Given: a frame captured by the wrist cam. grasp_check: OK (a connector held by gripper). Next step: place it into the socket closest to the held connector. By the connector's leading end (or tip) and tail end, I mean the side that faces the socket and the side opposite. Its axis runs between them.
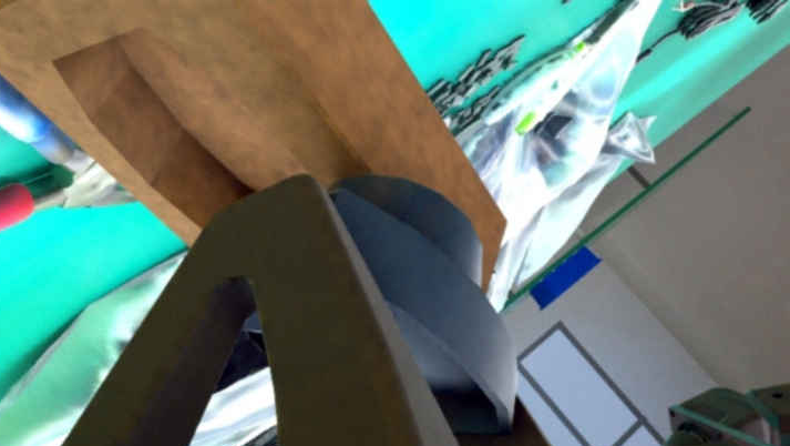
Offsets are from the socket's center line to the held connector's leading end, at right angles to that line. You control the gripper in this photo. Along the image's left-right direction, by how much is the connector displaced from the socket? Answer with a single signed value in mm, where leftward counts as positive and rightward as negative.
-29.6 mm
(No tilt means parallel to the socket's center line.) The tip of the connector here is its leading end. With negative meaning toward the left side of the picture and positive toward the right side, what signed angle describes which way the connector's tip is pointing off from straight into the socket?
-7°
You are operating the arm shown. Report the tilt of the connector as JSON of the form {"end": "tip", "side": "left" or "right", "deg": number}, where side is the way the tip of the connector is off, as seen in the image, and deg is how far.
{"end": "tip", "side": "left", "deg": 7}
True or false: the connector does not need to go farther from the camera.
False
